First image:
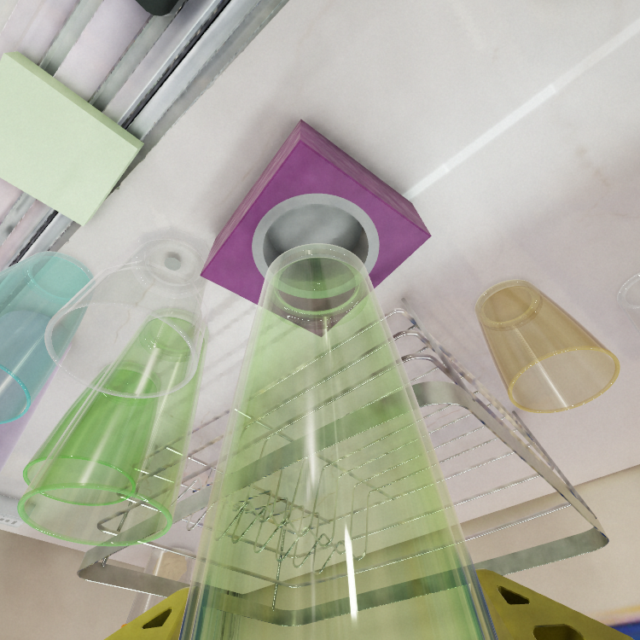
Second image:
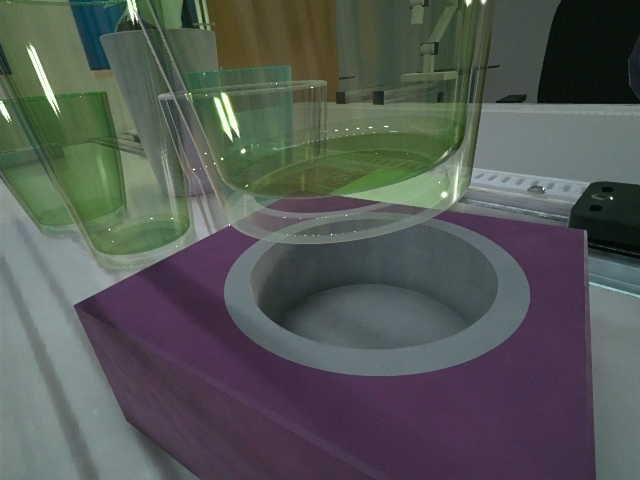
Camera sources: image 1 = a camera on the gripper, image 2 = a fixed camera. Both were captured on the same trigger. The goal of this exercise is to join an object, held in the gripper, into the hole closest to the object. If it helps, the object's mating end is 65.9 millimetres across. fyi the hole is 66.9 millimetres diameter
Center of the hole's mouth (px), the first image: (315,251)
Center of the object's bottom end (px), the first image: (316,282)
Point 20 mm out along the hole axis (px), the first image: (316,270)
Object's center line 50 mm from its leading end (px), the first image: (320,358)
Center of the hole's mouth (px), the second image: (368,265)
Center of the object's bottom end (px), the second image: (343,189)
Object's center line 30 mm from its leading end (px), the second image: (325,59)
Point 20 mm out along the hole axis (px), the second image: (367,198)
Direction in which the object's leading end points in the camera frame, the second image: [0.16, 0.88, 0.45]
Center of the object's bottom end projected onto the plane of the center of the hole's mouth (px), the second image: (346,267)
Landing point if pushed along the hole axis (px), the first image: (315,258)
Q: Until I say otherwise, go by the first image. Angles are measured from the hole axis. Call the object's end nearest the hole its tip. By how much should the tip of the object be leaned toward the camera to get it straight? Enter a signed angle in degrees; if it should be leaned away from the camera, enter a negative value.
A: -5°
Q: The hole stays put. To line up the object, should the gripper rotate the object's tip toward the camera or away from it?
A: Rotate the tip 5° away from the camera.
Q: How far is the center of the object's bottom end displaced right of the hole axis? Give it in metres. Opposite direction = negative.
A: -0.0003
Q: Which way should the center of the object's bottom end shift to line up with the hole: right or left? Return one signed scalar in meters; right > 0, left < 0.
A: 0.0003
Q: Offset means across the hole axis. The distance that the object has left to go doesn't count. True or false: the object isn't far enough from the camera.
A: False
